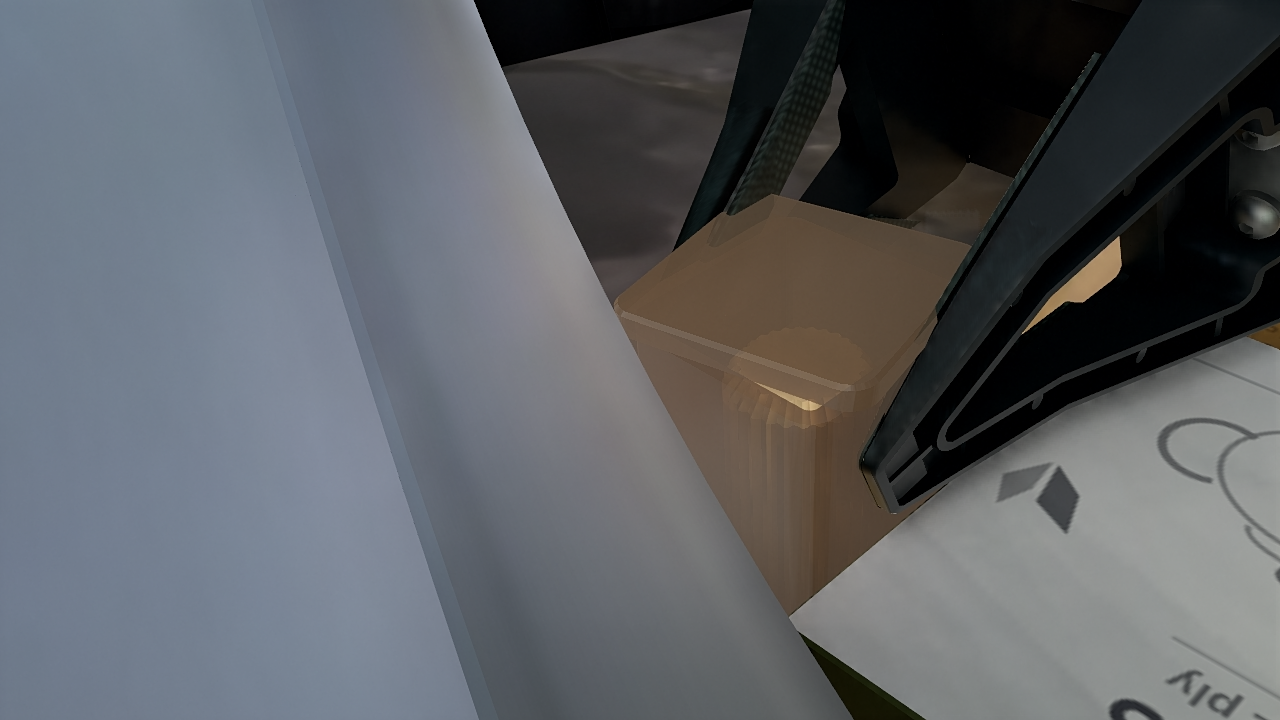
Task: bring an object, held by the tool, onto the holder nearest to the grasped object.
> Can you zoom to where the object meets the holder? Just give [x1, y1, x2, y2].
[410, 0, 1130, 720]
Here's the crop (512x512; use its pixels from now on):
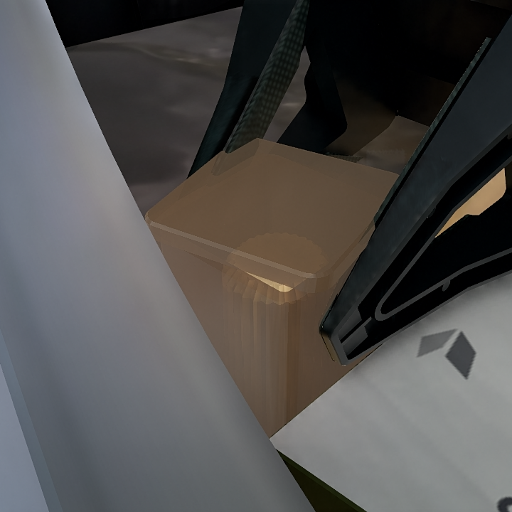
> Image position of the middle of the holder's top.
(275, 218)
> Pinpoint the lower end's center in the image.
(276, 213)
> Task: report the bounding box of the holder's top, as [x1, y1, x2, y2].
[135, 148, 419, 309]
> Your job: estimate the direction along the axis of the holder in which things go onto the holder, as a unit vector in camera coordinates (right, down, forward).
[0.08, 0.80, 0.59]
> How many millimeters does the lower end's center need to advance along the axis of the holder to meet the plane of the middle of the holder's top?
1.8 mm
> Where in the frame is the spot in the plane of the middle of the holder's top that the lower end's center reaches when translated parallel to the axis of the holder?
(276, 220)
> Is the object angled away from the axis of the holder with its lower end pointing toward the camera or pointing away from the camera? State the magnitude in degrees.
0 degrees
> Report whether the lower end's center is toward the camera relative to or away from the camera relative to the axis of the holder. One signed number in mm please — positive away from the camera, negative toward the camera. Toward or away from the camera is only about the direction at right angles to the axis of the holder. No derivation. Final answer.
-0.7
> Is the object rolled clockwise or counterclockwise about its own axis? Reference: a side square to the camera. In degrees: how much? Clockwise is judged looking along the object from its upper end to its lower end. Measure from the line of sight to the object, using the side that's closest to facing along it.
Clockwise, 29 degrees
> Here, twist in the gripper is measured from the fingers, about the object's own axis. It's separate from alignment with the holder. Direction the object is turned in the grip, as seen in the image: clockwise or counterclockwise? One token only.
counterclockwise
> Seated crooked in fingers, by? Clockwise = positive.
-12°
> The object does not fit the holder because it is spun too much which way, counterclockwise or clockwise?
counterclockwise
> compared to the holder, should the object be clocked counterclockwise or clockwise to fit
clockwise
